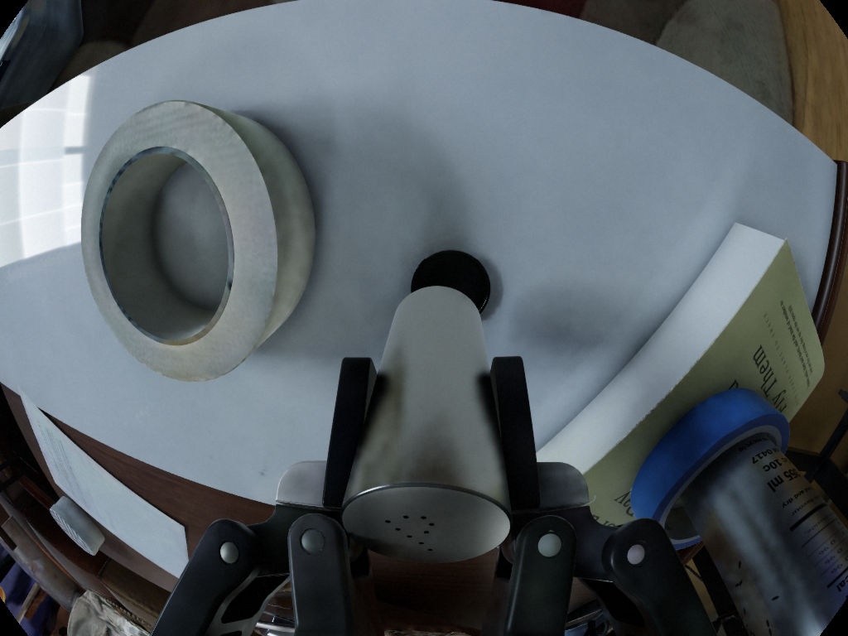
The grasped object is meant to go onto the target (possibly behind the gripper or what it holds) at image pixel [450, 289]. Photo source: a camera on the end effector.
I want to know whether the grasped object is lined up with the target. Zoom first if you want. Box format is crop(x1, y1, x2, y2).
crop(220, 136, 720, 636)
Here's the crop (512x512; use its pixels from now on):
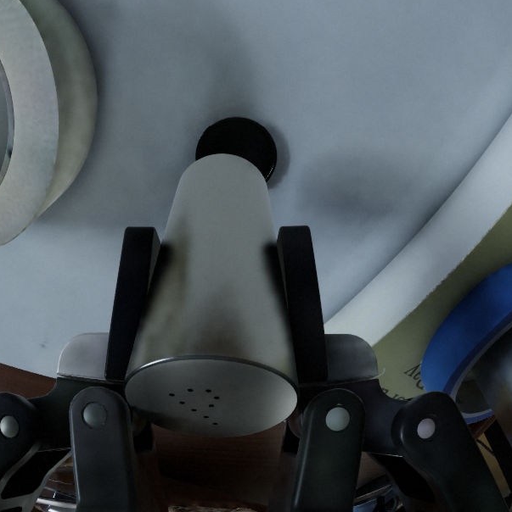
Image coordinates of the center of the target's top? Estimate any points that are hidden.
(236, 157)
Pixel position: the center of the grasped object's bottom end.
(222, 195)
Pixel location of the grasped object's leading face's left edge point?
(177, 196)
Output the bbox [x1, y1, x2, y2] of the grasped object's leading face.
[177, 153, 267, 233]
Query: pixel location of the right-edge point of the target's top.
(277, 156)
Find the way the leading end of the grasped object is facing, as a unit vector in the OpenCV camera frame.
[0.06, -0.46, 0.89]
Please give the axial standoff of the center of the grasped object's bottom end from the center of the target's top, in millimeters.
22.5 mm
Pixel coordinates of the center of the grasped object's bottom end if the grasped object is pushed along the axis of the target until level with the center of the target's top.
(223, 174)
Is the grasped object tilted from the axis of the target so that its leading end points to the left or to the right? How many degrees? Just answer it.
right, 1°
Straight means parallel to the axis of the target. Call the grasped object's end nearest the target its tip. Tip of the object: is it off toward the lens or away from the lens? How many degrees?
Toward the lens, 7°
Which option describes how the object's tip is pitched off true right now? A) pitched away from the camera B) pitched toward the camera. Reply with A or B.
B
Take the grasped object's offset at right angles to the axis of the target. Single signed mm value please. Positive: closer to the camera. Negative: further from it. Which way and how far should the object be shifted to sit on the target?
7.2
